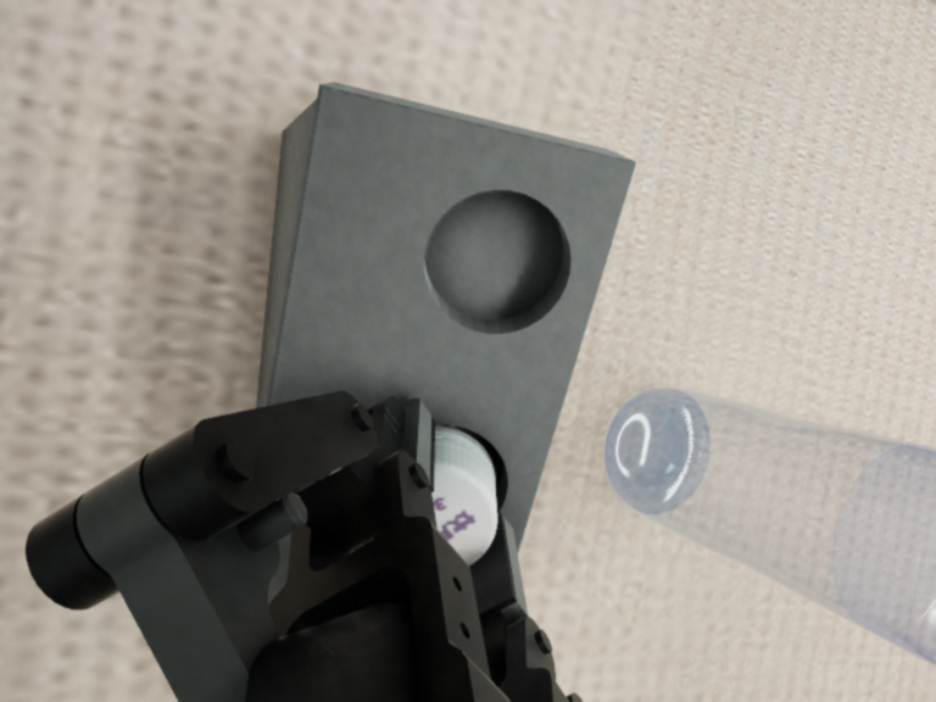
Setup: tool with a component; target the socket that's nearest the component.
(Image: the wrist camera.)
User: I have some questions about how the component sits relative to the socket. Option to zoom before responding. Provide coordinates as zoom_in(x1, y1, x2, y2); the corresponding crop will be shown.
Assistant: zoom_in(280, 340, 590, 650)
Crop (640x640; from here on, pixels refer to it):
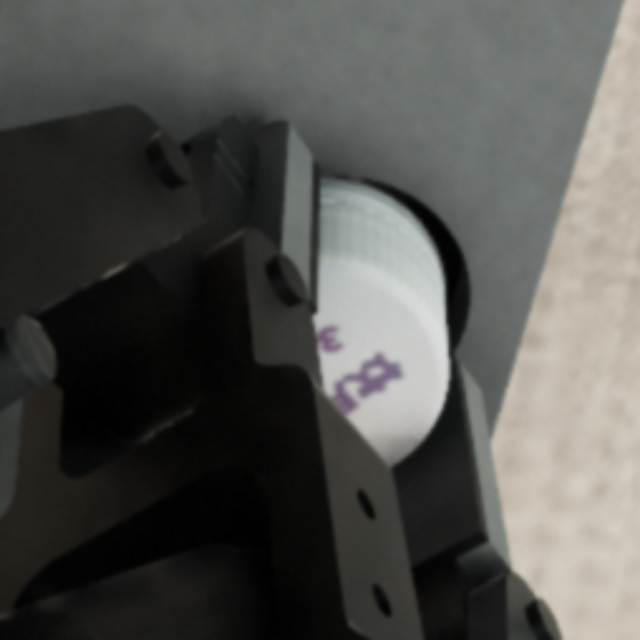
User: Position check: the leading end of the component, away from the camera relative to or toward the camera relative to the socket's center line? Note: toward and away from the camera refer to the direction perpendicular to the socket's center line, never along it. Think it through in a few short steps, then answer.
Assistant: Leading end at (317, 291), socket at (333, 300)
Gap along the axis ≈ 3.5 mm
Pushed straight in, it lands at (316, 277)
Its miss has a component of 24.0 px toward the camera
Scale that way ≈ 7.06 px/mm
Offset = 24.0 / 7.06 = 3.4 mm
=> toward
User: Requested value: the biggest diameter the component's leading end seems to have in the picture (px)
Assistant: 256 px
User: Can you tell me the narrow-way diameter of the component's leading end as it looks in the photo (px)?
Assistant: 224 px
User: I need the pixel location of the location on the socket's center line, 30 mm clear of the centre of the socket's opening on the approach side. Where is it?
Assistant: (338, 441)
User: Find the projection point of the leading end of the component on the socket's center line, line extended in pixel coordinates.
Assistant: (333, 315)
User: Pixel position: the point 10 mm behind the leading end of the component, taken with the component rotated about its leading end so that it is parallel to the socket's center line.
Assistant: (317, 334)
